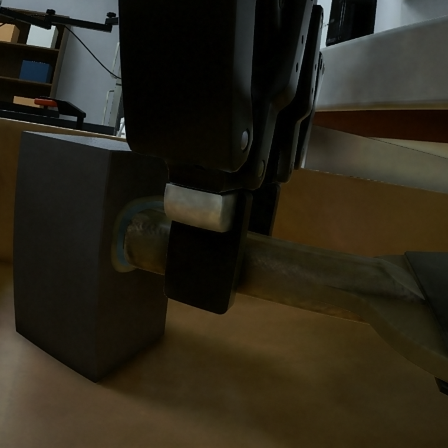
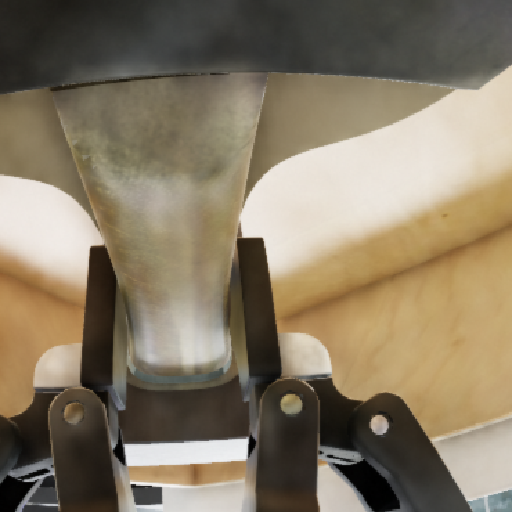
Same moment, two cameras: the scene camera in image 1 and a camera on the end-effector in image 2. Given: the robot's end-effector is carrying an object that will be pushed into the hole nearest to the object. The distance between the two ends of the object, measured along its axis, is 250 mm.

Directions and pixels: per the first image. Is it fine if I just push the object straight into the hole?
Yes. It's lined up and straight, so guide it straight in.
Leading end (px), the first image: (146, 233)
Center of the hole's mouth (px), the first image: (145, 232)
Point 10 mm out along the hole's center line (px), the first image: (167, 239)
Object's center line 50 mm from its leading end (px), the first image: (271, 267)
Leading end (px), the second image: (178, 346)
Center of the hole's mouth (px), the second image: (177, 347)
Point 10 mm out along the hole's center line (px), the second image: (177, 334)
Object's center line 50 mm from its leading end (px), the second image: (173, 259)
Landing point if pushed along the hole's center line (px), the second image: (178, 347)
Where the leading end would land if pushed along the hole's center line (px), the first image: (145, 232)
